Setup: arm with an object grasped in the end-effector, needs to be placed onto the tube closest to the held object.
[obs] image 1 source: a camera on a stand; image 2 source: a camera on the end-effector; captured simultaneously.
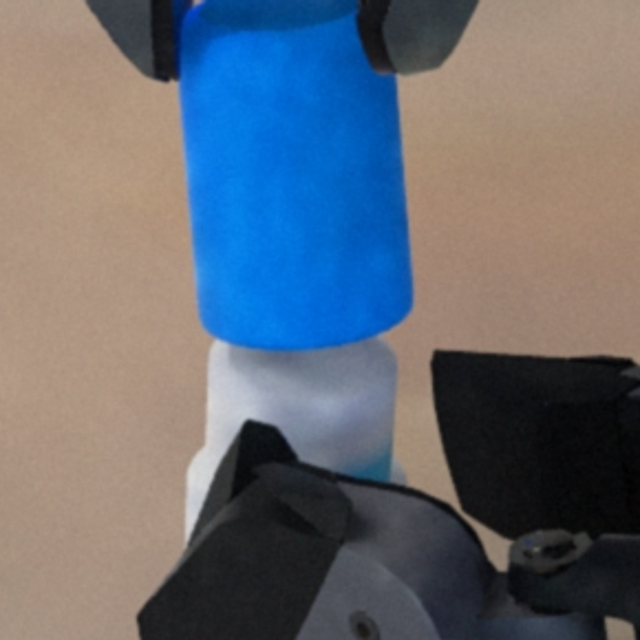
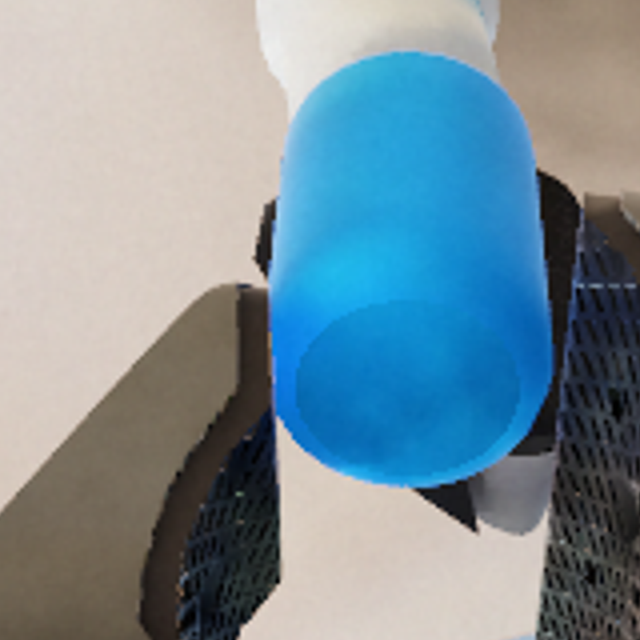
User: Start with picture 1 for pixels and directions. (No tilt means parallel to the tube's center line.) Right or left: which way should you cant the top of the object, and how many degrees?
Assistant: Right, 7 degrees

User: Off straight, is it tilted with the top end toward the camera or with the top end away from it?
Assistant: Top away
